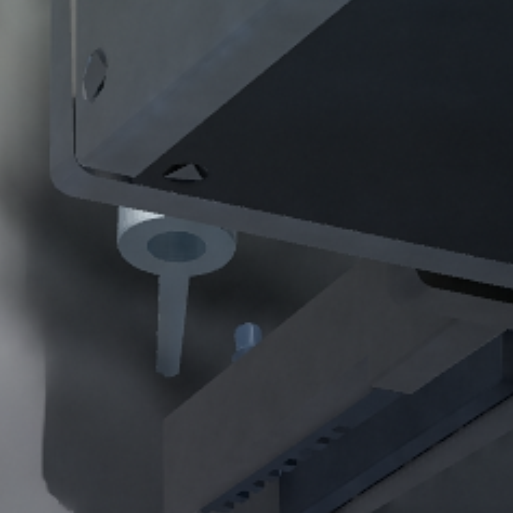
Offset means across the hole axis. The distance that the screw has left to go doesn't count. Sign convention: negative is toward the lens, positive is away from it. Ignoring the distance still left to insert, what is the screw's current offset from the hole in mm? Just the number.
2.3
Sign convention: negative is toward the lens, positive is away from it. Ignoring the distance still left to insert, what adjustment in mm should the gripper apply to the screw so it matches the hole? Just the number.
-2.3
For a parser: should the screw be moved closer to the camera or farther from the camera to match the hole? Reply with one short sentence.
It should be moved closer to the camera.
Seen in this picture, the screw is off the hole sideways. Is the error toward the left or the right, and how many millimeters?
Toward the right, 9.2 mm
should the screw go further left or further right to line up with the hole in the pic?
further left
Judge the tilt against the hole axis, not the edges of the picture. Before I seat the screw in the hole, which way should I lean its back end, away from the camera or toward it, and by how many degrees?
Away from the camera, by 9.2 degrees.
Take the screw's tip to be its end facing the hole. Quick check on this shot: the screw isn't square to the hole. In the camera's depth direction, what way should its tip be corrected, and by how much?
Toward the camera, 9.2°
